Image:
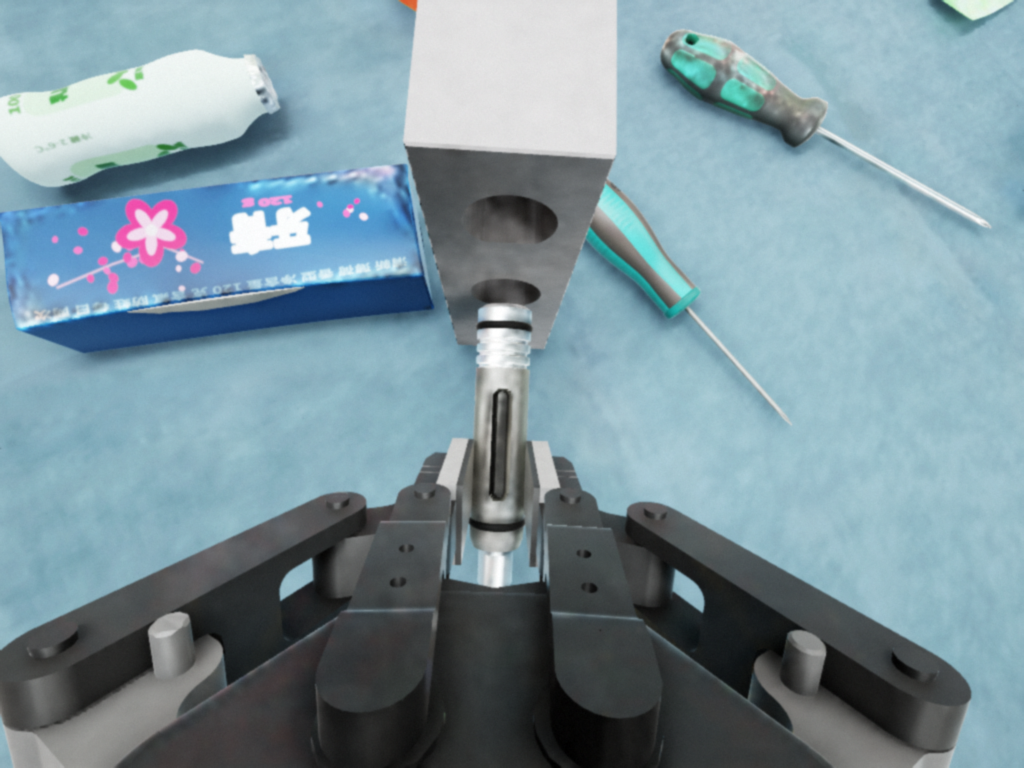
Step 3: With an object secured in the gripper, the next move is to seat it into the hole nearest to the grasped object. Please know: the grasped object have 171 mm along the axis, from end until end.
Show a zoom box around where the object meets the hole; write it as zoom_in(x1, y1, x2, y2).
zoom_in(400, 260, 720, 580)
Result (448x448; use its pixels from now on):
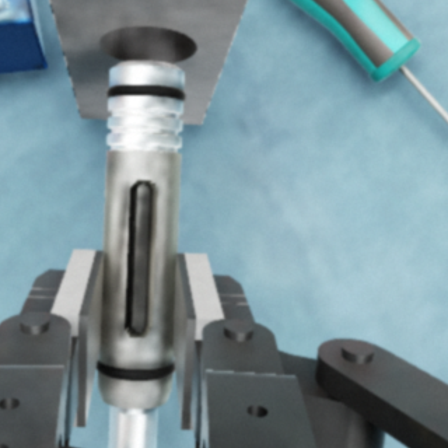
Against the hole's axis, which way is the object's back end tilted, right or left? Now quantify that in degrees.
1° right
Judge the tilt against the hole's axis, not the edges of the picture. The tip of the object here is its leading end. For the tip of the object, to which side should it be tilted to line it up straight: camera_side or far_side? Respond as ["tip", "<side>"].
["tip", "far_side"]
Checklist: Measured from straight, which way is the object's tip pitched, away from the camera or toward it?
The tip is pitched 11° toward the camera.
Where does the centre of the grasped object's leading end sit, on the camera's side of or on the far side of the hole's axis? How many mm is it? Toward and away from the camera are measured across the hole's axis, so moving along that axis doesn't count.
4 mm to the camera's side
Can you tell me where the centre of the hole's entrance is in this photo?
(148, 46)
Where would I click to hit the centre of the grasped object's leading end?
(147, 65)
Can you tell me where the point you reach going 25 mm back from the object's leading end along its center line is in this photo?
(143, 173)
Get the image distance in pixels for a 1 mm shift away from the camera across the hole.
1.6
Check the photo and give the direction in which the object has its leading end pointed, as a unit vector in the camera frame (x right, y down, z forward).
[0.04, -1.00, 0.02]
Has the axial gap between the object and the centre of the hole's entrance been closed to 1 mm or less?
no
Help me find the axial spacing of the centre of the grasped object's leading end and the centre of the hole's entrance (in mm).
6
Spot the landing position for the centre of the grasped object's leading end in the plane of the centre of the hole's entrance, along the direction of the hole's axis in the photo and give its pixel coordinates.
(148, 40)
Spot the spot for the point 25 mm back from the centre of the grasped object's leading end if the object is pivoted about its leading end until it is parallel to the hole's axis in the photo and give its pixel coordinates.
(142, 170)
